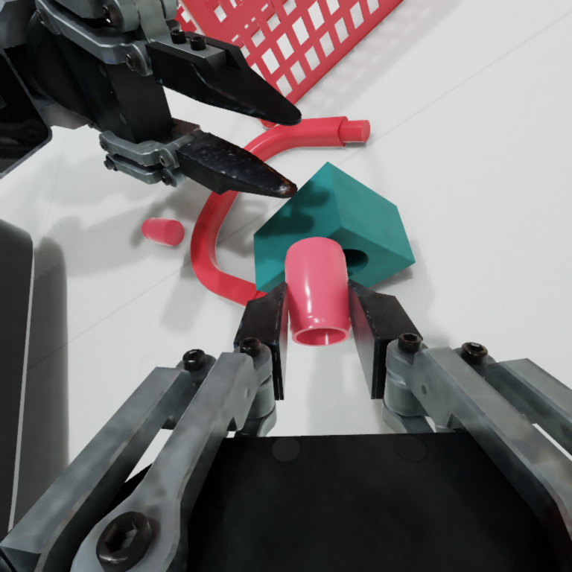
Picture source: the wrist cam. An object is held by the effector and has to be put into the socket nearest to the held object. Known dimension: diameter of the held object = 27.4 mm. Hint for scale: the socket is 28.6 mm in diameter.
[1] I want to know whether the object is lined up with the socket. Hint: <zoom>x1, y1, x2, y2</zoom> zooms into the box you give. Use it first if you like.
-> <zoom>210, 160, 430, 380</zoom>
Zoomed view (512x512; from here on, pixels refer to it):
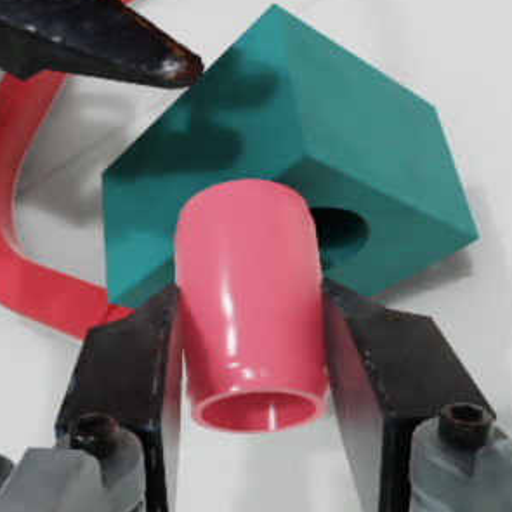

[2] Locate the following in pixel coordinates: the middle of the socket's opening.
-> (304, 244)

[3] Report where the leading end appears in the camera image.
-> (242, 213)

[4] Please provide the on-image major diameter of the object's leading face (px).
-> 130 px

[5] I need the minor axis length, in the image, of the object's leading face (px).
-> 74 px

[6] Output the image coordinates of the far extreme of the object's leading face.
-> (250, 247)

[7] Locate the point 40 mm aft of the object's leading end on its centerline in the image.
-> (257, 401)

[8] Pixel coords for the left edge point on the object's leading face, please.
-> (179, 222)

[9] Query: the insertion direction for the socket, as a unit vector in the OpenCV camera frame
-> [-0.09, -0.88, 0.47]

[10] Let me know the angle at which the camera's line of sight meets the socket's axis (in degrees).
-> 60°

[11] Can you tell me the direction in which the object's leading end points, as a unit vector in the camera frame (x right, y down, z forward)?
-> [-0.02, -0.87, 0.48]

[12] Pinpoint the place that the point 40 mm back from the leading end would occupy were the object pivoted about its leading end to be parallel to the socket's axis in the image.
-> (272, 402)

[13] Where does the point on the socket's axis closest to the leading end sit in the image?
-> (306, 250)

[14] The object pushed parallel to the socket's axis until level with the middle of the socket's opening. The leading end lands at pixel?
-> (241, 206)

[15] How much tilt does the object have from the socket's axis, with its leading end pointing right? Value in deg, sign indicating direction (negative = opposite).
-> 4

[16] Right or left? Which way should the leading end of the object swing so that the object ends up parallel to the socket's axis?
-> Left

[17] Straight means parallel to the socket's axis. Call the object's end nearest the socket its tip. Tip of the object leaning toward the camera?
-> No

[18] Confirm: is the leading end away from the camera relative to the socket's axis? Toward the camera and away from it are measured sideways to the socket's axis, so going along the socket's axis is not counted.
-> No

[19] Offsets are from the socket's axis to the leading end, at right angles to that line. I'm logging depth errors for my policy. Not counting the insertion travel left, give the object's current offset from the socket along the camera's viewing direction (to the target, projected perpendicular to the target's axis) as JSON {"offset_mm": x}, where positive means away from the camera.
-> {"offset_mm": -19.5}

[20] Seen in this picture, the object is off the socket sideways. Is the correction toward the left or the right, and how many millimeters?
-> Toward the right, 11.7 mm
